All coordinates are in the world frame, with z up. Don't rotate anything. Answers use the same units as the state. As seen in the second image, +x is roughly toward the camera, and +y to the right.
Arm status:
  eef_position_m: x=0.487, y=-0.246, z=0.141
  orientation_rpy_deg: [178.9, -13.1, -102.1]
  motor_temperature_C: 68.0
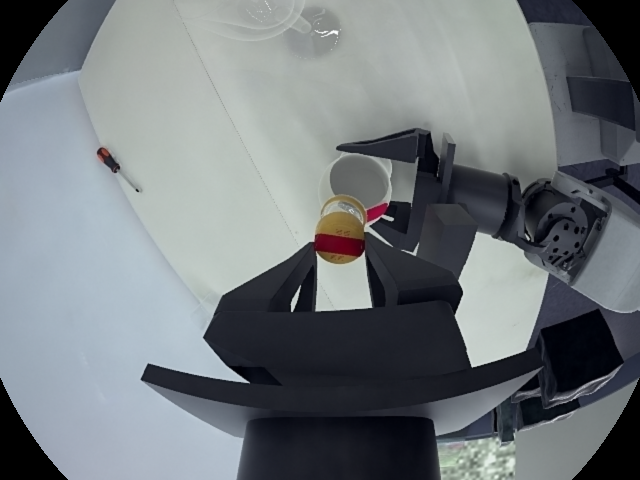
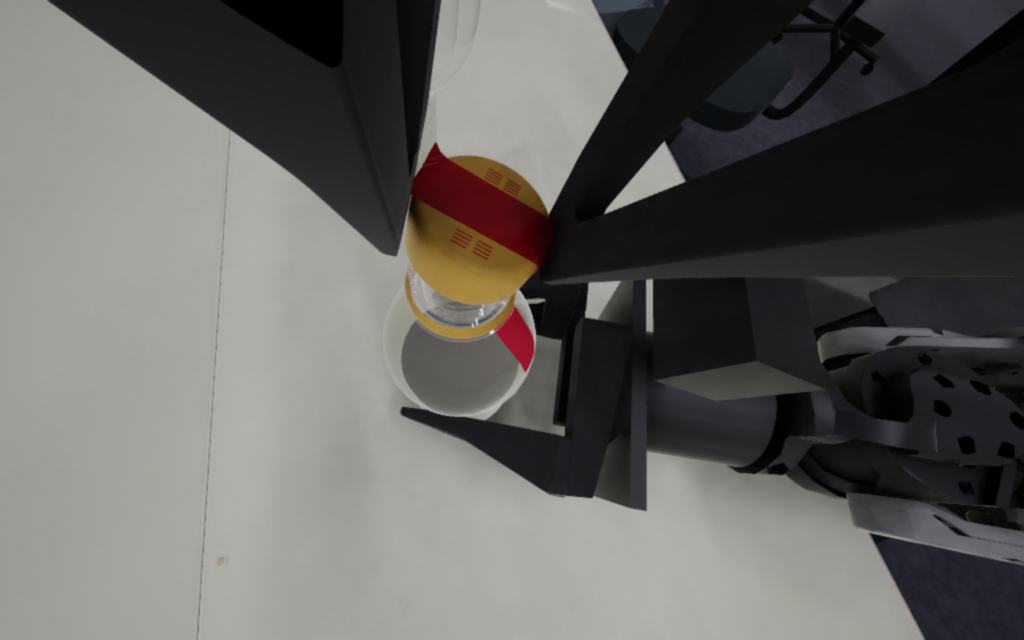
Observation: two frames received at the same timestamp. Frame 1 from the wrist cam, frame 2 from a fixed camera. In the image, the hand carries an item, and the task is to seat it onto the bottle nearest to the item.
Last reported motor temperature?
68.0 C
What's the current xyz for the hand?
x=0.487, y=-0.246, z=0.141
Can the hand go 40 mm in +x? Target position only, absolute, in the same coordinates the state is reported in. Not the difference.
x=0.527, y=-0.246, z=0.141
